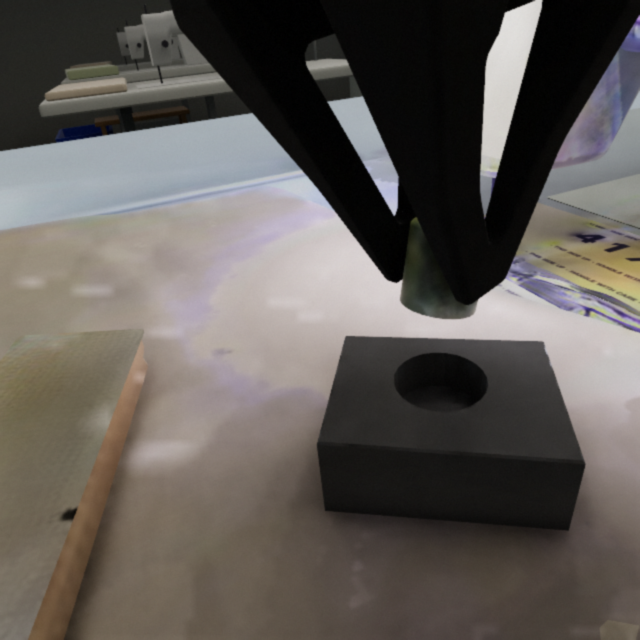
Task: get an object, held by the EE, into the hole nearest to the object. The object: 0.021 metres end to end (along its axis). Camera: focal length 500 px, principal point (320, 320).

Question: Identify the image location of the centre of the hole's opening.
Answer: (439, 379)
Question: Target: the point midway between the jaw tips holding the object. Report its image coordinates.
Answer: (443, 281)
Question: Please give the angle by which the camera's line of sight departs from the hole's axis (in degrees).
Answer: 52°
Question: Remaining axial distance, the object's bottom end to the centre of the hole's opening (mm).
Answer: 23.1 mm
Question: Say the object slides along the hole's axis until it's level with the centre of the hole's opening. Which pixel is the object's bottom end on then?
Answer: (434, 375)
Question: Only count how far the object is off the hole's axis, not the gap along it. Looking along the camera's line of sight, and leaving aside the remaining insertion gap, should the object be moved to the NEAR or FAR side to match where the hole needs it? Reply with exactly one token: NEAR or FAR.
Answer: NEAR
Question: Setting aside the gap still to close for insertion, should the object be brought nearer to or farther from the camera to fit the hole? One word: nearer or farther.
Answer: nearer
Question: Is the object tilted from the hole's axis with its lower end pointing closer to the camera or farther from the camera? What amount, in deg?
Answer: closer, 9°
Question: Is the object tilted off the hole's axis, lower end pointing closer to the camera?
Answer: yes
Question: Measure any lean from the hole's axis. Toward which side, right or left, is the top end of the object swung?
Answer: right
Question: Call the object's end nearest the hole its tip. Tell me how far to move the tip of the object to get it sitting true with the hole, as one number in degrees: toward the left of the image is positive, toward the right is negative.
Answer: -8°
